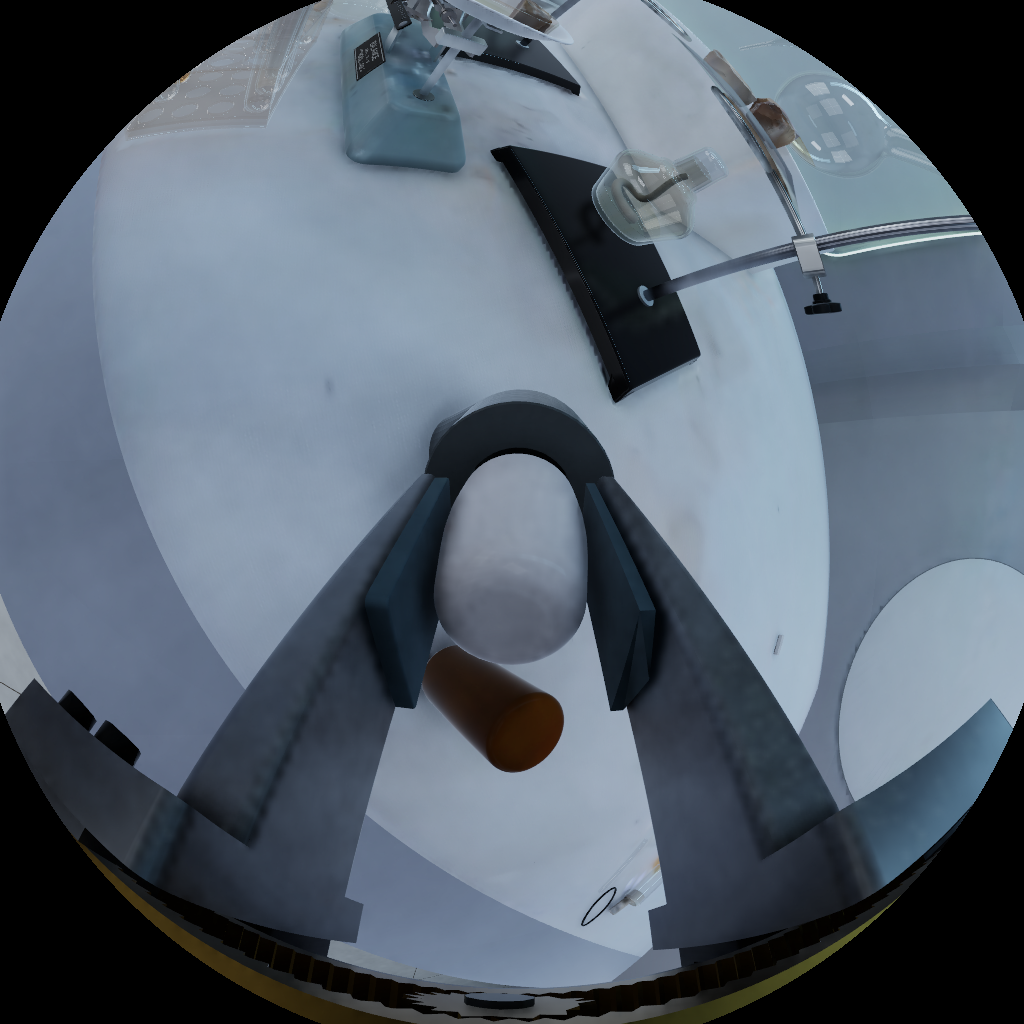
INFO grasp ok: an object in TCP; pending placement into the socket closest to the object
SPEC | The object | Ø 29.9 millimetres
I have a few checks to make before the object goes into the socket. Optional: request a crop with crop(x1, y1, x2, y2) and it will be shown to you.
crop(390, 330, 730, 670)
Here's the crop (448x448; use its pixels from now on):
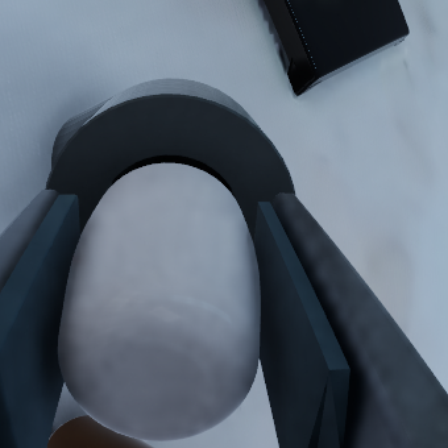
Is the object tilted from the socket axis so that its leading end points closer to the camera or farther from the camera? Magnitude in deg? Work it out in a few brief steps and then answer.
Leading end at (168, 238)
30 mm back along its center line: (161, 320)
If it were straight, that would be at (163, 325)
The difference has a component of 5.2 px closer to the camera
At about 6.13 px/mm, that's 5.2 / 6.13 = 0.8 mm
Its tail end leans asin(0.8 / 30) = 2° that way, so its leading end points farther from the camera
Answer: 2° farther
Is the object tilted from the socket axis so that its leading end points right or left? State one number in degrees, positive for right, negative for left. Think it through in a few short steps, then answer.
Leading end at (168, 238)
30 mm back along its center line: (161, 320)
If it were straight, that would be at (163, 325)
The difference has a component of 2.6 px left
At about 7.37 px/mm, that's 2.6 / 7.37 = 0.4 mm
Its tail end leans asin(0.4 / 30) = 1° that way, so its leading end points right
Answer: 1
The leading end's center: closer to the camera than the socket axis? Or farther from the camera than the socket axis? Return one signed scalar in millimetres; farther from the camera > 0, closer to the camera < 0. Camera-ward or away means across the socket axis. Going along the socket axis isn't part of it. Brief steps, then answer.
Leading end at (168, 238), socket at (169, 225)
Gap along the axis ≈ 12.0 mm
Pushed straight in, it lands at (169, 215)
Its miss has a component of 9.5 px closer to the camera
Scale that way ≈ 4.36 px/mm
Offset = 9.5 / 4.36 = 2.2 mm
Answer: -2.2
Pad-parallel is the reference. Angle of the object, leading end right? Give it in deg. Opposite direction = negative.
1
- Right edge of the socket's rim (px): (240, 229)
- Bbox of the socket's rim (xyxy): [98, 154, 241, 288]
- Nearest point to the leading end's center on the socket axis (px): (168, 248)
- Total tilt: 2°
